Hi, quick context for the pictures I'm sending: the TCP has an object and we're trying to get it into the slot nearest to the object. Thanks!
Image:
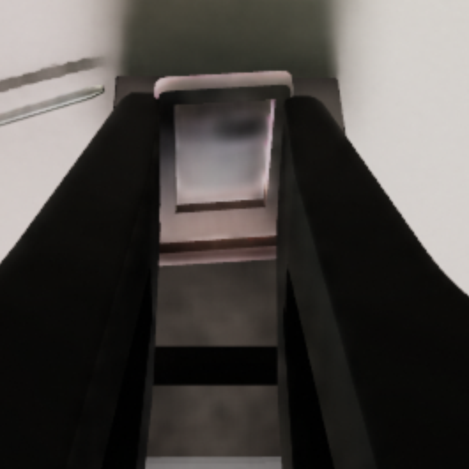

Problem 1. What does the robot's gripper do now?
Swing the object's tail end 3.3 degrees to the right, pivoting on its leading end. Twist it 2.2 degrees clockwise, as seen from its tail end. Move the object 2.0 mm to the right and 3.0 mm away from the viewer. Then push it straight in.
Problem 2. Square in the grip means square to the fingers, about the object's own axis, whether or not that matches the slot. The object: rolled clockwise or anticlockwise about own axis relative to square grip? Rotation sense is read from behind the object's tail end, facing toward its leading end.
anticlockwise
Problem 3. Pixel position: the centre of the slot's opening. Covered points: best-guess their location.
[233, 365]
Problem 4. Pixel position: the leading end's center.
[218, 253]
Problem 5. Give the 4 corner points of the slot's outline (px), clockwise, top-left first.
[147, 346], [318, 346], [321, 385], [145, 385]
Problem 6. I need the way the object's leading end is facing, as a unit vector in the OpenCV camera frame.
[0.02, 0.83, 0.55]
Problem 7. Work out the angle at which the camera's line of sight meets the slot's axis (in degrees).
39.6 degrees
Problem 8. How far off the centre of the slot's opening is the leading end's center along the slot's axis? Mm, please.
19.0 mm
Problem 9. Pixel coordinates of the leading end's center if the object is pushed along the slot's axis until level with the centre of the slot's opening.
[213, 388]
